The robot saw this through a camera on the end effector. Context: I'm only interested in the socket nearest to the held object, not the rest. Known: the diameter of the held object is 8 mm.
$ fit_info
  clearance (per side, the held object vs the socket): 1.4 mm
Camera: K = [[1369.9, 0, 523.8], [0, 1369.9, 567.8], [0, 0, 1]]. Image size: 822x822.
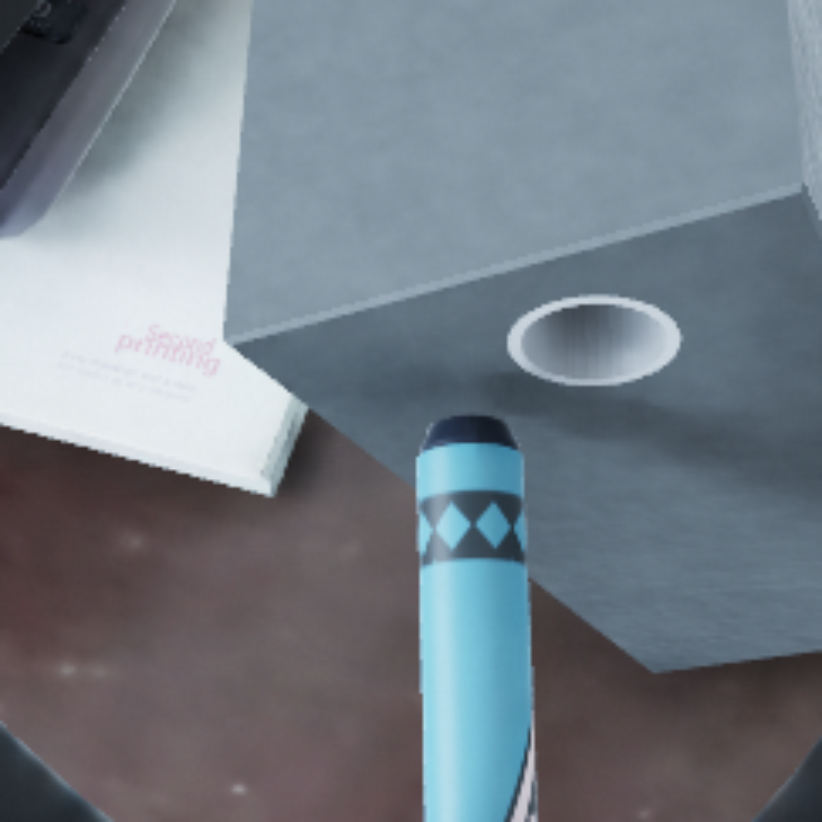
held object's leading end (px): (468, 420)
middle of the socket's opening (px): (593, 343)
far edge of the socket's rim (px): (591, 379)
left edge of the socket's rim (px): (520, 343)
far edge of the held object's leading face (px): (470, 434)
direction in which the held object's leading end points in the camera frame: [-0.04, -0.98, 0.21]
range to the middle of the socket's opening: 10.2 cm
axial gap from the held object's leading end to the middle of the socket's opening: 3.9 mm
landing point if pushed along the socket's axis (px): (469, 375)
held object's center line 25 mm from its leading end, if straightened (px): (464, 743)
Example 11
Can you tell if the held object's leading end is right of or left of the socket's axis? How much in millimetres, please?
left, 9.4 mm
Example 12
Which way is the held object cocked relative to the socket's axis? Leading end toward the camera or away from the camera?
toward
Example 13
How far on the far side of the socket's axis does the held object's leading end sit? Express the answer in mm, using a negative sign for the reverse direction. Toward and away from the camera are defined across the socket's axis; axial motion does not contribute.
4.6
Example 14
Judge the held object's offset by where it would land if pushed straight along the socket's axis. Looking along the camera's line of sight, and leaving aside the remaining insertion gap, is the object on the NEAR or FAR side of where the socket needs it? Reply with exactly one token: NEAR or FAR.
FAR
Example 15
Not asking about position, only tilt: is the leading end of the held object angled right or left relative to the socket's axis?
left
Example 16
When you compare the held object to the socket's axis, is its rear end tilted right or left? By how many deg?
right, 2°
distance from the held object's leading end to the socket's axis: 10.5 mm
